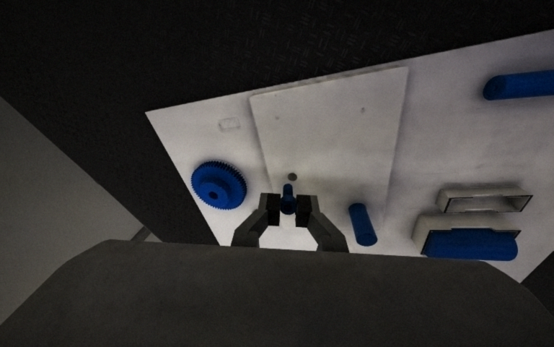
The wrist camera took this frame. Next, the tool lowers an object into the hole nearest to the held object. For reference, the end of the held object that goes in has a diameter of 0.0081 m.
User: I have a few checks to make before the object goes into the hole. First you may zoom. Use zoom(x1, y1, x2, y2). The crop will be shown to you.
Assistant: zoom(220, 150, 320, 250)
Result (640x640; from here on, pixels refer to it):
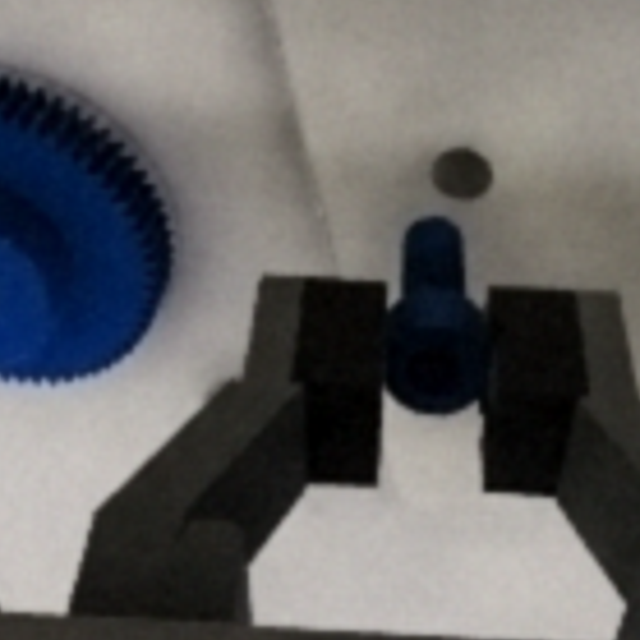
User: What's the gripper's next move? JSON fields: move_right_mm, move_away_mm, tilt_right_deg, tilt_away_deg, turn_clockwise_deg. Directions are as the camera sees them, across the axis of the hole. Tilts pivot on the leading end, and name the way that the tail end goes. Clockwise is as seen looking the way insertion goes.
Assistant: {"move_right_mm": 2.4, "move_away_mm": -0.5, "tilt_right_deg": -6, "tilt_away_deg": 7, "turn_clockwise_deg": 0}
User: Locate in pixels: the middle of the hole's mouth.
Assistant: [461, 175]
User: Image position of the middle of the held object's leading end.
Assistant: [432, 242]
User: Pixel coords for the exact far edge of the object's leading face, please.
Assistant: [428, 267]
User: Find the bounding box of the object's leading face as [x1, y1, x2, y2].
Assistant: [402, 216, 462, 267]
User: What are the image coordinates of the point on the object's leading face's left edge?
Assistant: [402, 238]
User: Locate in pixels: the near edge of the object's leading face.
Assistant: [436, 215]
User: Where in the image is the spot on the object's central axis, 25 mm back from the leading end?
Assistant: [435, 356]
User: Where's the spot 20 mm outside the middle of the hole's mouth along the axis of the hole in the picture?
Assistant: [447, 258]
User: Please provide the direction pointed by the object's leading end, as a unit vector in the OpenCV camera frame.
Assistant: [0.04, -0.45, 0.89]
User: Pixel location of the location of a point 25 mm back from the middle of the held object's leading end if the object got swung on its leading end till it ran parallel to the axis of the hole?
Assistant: [409, 371]
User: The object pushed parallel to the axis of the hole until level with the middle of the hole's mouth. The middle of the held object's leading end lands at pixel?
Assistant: [445, 174]
